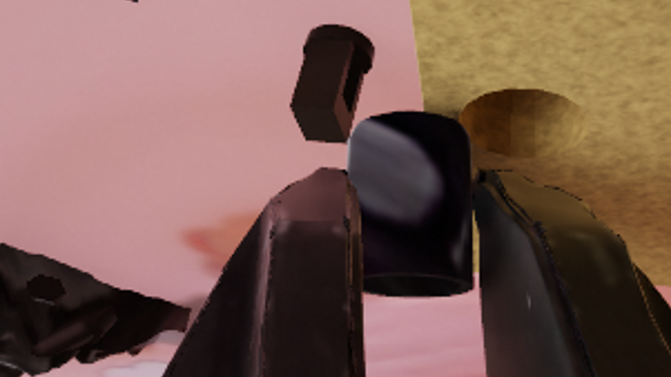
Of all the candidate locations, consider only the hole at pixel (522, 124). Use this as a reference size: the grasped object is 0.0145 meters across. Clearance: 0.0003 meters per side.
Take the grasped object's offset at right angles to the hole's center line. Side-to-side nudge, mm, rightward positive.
13.5 mm

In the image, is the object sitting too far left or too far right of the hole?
Left

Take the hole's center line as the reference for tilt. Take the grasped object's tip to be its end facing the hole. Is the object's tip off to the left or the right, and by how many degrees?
The left, 5°

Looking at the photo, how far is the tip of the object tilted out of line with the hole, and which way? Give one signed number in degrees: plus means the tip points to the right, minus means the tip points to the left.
-5°

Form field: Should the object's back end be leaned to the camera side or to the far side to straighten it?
The back end should be leaned 12° to the camera side.
